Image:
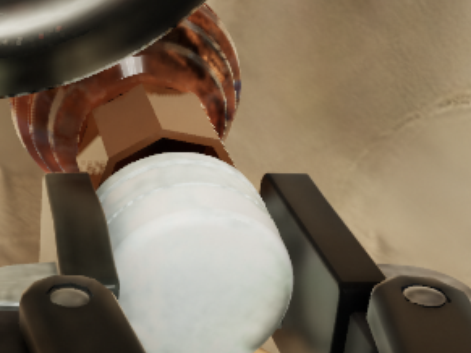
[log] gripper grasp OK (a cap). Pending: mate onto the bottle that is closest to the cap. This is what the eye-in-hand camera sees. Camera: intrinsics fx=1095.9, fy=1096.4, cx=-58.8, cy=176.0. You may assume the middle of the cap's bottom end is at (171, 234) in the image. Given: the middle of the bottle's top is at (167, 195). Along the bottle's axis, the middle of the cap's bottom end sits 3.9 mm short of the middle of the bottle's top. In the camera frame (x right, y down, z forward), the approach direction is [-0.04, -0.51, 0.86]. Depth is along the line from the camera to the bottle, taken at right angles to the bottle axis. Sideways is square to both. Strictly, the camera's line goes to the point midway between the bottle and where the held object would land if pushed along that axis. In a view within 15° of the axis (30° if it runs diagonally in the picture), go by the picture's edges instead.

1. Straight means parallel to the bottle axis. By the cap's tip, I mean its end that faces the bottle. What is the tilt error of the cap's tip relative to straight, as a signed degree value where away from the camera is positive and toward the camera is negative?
+6°
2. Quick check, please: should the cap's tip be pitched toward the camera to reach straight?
Yes
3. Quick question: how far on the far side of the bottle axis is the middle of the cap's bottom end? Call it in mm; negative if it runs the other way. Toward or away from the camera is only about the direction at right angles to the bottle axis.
4.6
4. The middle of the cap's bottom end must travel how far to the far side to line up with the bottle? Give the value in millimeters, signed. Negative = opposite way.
-4.6
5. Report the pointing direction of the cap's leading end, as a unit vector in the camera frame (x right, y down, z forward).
[0.00, -0.43, 0.90]
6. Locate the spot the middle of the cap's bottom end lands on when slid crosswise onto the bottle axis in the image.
(172, 208)
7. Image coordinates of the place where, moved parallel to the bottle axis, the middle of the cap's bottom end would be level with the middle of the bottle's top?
(166, 221)
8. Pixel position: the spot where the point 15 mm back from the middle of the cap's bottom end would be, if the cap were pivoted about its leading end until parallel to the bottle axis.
(193, 291)
